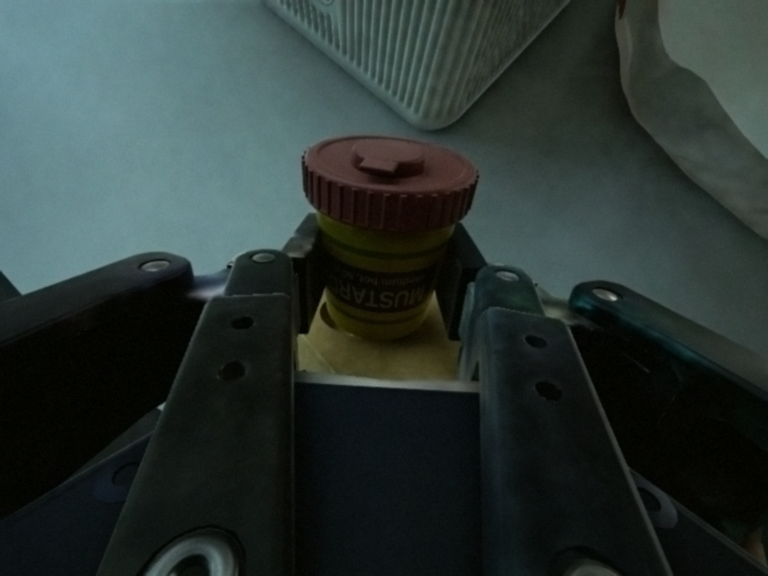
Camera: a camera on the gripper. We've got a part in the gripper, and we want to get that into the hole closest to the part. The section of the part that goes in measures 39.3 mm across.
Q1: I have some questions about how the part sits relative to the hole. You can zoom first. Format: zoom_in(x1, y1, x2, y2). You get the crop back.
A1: zoom_in(240, 60, 600, 420)
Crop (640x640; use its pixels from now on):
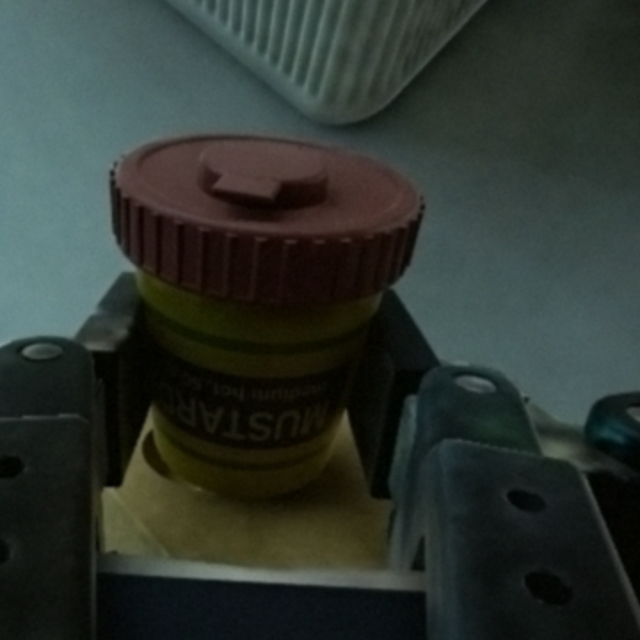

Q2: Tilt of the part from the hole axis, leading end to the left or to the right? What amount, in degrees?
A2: Left, 1.0°

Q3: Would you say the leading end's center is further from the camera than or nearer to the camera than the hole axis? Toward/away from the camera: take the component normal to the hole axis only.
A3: Nearer

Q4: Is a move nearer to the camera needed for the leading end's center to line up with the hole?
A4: No

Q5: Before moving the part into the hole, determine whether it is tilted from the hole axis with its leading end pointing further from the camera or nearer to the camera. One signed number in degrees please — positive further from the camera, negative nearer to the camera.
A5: +14.7

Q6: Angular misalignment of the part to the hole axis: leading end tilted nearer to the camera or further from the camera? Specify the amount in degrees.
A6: Further, 14.7°

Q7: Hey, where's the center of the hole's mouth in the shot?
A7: (233, 446)

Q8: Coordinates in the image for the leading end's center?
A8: (243, 435)

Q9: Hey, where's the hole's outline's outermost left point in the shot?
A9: (143, 440)

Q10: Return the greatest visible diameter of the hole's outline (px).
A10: 182 px

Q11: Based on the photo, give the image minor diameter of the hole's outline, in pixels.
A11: 85 px

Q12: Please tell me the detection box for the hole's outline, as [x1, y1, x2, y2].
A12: [142, 409, 323, 495]

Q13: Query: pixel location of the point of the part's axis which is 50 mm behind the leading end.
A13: (267, 201)

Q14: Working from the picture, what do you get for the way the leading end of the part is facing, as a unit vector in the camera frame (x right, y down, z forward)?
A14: [-0.09, 0.78, 0.62]

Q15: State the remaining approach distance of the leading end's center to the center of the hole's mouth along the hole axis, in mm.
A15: 6.3 mm

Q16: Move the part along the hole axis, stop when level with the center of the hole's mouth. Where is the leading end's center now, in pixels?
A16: (242, 461)

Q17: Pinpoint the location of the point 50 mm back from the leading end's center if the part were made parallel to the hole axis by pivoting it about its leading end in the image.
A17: (262, 185)
